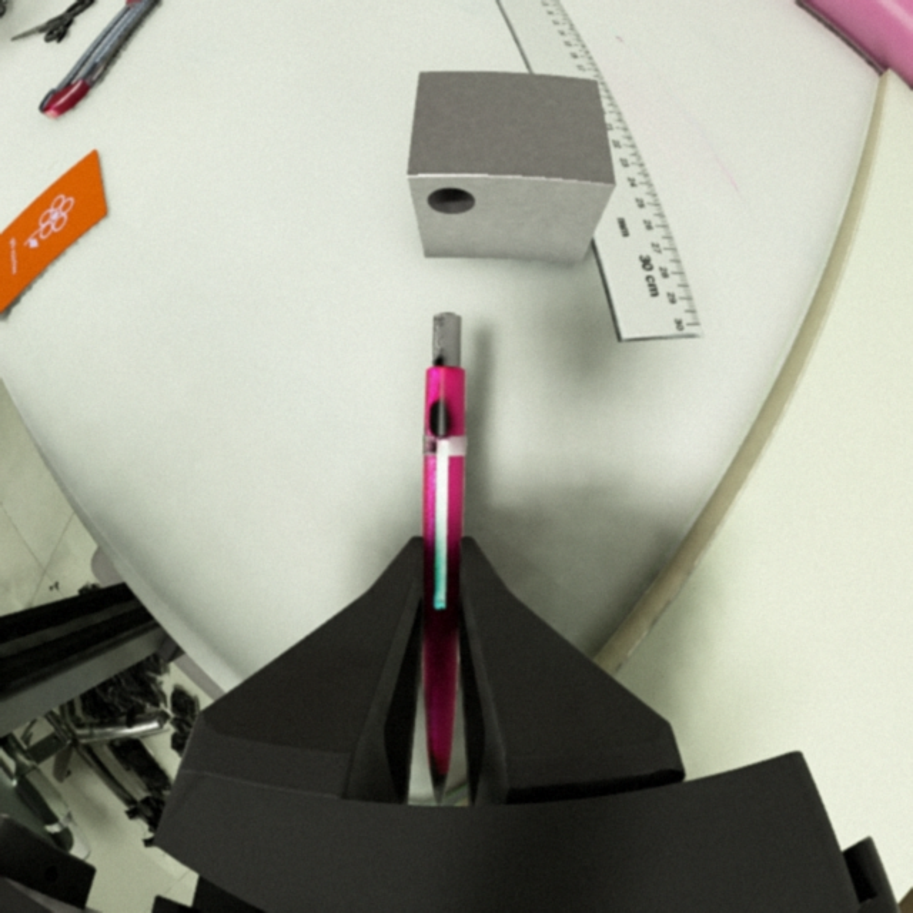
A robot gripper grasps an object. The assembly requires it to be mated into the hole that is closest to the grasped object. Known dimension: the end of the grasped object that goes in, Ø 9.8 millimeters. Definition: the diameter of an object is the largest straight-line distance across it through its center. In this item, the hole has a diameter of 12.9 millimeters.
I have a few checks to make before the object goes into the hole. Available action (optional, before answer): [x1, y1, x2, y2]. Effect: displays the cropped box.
[280, 150, 620, 490]
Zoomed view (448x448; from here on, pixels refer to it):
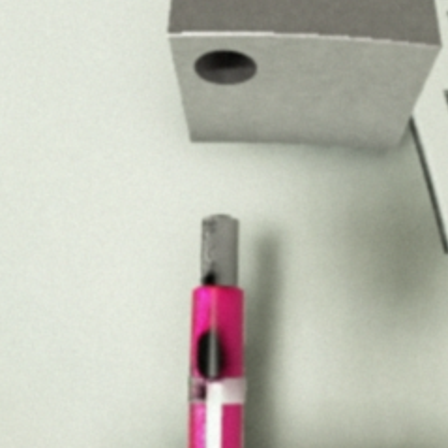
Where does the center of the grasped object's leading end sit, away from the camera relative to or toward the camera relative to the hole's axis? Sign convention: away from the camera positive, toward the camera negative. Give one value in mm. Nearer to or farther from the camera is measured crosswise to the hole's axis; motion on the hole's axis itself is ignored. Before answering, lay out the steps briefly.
Leading end at x=220, y=217, hole at x=225, y=68
Gap along the axis ≈ 34.7 mm
Pushed straight in, it lands at x=227, y=62
Its miss has a component of 6.2 px toward the camera
Scale that way ≈ 2.74 px/mm
Offset = 6.2 / 2.74 = 2.3 mm
Answer: -2.3
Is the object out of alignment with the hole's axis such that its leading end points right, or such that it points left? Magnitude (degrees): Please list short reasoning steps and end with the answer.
Leading end at x=220, y=217
30 mm back along its center line: x=216, y=383
If it were straight, that would be at x=214, y=382
The difference has a component of 2.4 px right
At about 5.7 px/mm, that's 2.4 / 5.7 = 0.4 mm
Its rear end leans asin(0.4 / 30) = 1° that way, so its leading end points left
Answer: Left, 1 degree
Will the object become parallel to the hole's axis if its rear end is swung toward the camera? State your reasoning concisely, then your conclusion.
If it were straight, the object would be seen about 69° from end-on
It's seen about 77° from end-on
Its rear end leans 77 - 69 = 8° away from the camera, so its leading end points toward the camera
Answer: Yes
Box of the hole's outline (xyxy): [193, 49, 257, 84]
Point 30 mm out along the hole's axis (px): x=219, y=198
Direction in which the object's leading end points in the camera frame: [0.02, -1.00, -0.07]
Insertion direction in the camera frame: [0.03, -1.00, 0.07]
